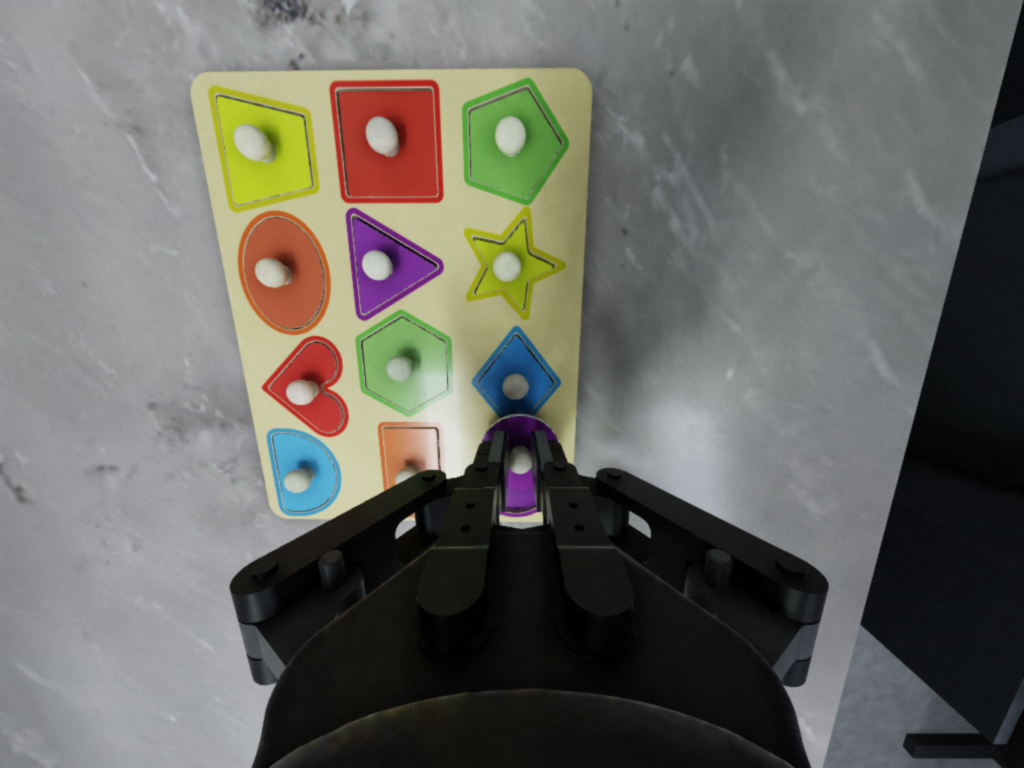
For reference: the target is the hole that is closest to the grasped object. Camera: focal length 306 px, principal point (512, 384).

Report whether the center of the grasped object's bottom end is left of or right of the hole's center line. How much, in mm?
right, 2.5 mm
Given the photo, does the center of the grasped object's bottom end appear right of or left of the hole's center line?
right
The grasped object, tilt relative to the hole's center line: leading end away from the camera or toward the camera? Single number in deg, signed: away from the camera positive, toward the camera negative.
-1
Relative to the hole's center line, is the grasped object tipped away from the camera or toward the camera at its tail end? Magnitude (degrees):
away, 1°
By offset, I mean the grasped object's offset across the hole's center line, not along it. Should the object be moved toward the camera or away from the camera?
away from the camera
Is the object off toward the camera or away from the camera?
toward the camera
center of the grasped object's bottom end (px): (520, 450)
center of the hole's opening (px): (515, 479)
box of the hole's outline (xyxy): [478, 445, 553, 512]
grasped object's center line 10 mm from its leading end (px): (520, 459)
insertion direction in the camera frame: [0.02, -0.22, 0.98]
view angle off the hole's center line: 30°
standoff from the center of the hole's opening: 6.8 mm
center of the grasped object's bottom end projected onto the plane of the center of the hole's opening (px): (520, 445)
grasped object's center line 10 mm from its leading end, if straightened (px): (520, 459)
